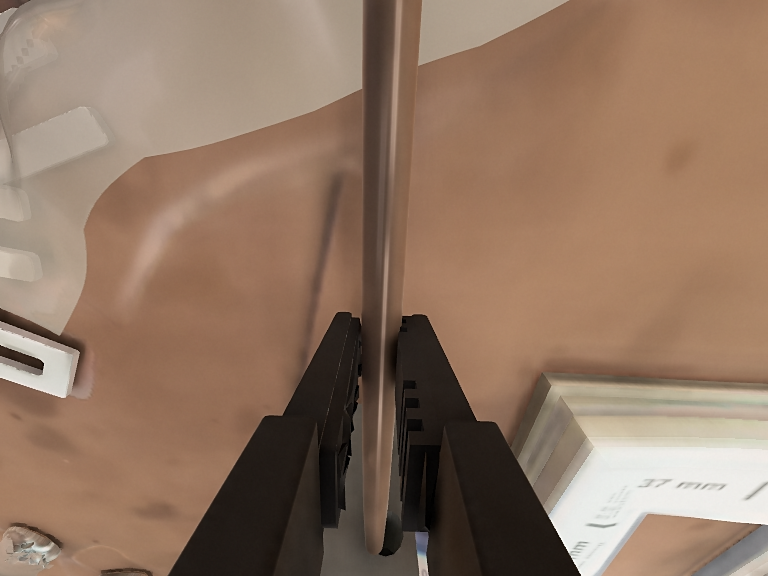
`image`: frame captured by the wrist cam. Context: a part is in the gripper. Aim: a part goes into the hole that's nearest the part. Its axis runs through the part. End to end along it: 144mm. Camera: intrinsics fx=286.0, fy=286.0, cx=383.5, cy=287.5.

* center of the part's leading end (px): (374, 546)
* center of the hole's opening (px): (384, 531)
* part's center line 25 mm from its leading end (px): (375, 492)
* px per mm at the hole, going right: 2.9
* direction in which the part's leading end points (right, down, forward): [-0.03, 0.94, 0.34]
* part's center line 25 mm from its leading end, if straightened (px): (376, 506)
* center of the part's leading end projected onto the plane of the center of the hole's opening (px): (373, 549)

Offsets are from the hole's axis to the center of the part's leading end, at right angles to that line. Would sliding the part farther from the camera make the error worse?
No

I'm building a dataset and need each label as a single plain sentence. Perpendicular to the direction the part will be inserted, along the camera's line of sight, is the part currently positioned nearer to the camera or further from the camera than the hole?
It is positioned nearer to the camera.

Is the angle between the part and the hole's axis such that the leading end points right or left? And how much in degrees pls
2° right

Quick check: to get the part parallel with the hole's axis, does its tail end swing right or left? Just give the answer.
right

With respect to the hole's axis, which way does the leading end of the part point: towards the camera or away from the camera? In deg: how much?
8° towards
